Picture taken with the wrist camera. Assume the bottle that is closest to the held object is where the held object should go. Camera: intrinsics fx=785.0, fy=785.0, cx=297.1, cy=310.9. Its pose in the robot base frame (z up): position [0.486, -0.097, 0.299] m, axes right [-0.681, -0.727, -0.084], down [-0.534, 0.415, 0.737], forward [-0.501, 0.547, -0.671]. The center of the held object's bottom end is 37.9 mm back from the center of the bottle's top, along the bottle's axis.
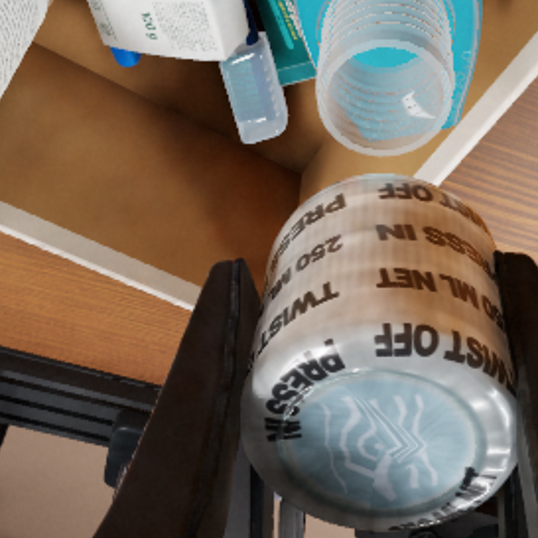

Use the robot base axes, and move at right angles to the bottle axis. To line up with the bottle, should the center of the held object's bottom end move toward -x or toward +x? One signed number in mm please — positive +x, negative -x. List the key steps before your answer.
Move to the right ≈ -0.1 mm, along [-0.63, -0.77, 0.00]
Move away from the viewer ≈ -3.2 mm, along [-0.77, 0.63, 0.00]
x: -0.1 × -0.63 + -3.2 × -0.77 = 2.5 mm
Final answer: +2.5
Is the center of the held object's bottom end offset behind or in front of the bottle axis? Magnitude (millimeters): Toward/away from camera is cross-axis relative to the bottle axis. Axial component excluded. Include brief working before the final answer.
Leading end at (382, 265), bottle at (384, 101)
Gap along the axis ≈ 37.9 mm
Pushed straight on, it lands at (384, 117)
Its miss has a component of 15.4 px away from the viewer
Scale that way ≈ 4.89 px/mm
Offset = 15.4 / 4.89 = 3.1 mm
Final answer: behind, 3.1 mm
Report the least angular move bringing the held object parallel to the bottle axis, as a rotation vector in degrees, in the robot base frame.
[-7, -9, 0]
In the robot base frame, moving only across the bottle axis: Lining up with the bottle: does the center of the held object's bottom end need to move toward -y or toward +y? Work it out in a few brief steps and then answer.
Move to the right ≈ -0.1 mm, along [-0.63, -0.77, 0.00]
Move away from the viewer ≈ -3.2 mm, along [-0.77, 0.63, 0.00]
y: -0.1 × -0.77 + -3.2 × 0.63 = -1.9 mm
Final answer: -y
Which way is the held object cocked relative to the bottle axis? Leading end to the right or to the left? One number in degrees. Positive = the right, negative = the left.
0
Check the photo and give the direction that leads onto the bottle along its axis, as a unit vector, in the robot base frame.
[0.00, 0.00, -1.00]
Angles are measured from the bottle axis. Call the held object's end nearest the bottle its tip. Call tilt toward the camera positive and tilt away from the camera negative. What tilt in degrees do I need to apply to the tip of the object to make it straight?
+11°
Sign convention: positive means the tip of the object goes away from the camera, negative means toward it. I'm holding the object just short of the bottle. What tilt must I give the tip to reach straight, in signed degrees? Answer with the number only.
-11
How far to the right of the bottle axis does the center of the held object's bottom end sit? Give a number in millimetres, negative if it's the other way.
+0.1
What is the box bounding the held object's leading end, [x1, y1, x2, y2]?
[276, 169, 491, 348]
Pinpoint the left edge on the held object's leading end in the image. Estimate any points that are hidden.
(275, 264)
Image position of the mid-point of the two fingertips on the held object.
(381, 285)
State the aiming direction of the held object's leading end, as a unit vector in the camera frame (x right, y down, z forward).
[0.10, -0.59, 0.80]
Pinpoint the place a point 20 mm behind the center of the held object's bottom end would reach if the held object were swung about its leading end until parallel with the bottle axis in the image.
(380, 373)
